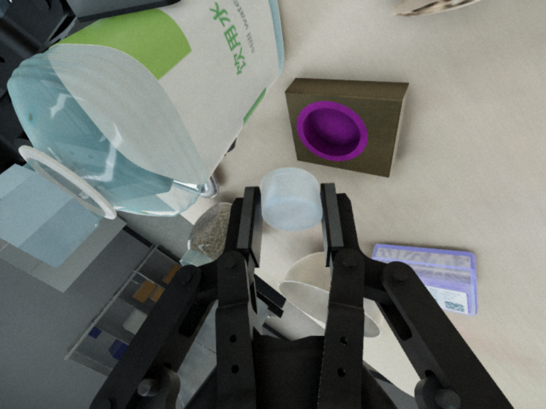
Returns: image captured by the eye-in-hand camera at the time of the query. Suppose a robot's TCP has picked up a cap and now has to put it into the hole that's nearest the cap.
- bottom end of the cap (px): (289, 187)
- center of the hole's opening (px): (330, 133)
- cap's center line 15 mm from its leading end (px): (289, 209)
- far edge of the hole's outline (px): (319, 151)
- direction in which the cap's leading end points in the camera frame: [0.04, -0.81, 0.59]
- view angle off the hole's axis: 42°
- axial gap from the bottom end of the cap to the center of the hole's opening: 42.5 mm
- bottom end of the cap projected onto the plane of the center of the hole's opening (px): (317, 139)
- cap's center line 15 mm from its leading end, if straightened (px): (277, 207)
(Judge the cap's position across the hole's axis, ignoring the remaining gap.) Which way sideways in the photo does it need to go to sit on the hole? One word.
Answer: right
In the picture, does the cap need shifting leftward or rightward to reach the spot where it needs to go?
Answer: It needs shifting rightward.
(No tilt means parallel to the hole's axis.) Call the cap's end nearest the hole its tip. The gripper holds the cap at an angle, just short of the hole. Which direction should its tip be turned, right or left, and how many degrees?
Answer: Right, 23 degrees
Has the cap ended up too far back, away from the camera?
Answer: Yes
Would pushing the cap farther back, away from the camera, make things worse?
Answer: Yes
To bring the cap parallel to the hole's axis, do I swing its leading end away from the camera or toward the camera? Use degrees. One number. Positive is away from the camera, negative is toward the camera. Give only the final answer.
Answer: -9
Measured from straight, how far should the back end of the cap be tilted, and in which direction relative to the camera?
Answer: 9°, away from the camera
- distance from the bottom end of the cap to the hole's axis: 10.2 mm
